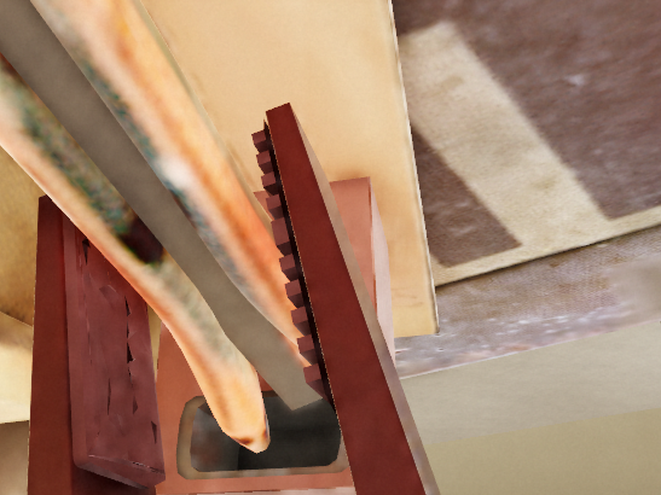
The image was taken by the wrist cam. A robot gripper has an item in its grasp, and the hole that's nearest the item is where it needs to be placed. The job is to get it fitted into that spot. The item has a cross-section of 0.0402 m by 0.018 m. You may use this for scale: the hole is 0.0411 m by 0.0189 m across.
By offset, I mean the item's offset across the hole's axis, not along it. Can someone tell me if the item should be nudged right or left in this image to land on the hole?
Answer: It should be nudged left.
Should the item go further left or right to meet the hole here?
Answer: left
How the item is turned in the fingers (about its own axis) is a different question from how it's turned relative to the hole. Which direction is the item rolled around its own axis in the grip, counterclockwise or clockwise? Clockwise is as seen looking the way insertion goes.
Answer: Counterclockwise
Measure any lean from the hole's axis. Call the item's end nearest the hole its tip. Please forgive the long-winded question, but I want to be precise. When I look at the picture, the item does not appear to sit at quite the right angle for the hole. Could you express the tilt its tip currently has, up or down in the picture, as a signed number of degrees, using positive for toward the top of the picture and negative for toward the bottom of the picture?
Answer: -8°
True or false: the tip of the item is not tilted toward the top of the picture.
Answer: True
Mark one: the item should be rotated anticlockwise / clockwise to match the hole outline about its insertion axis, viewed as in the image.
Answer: clockwise
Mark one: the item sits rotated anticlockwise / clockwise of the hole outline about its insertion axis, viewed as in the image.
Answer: anticlockwise
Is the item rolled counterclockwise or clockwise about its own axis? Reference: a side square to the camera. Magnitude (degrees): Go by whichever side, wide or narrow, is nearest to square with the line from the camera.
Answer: Clockwise, 17 degrees
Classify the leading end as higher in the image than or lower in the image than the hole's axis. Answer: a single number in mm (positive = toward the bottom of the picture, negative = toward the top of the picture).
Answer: -6.1
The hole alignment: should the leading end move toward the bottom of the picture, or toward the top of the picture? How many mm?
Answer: Down, 6.1 mm
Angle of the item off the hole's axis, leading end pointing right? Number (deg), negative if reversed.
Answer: 5
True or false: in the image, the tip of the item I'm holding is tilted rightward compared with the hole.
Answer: True
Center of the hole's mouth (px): (264, 432)
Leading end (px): (311, 394)
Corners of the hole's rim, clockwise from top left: (193, 402), (340, 391), (342, 465), (188, 472)
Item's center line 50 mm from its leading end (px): (232, 287)
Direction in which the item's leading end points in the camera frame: [0.29, 0.54, 0.79]
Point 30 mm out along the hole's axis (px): (226, 403)
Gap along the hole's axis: 11.2 mm
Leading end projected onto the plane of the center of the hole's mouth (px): (320, 406)
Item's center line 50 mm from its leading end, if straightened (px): (249, 320)
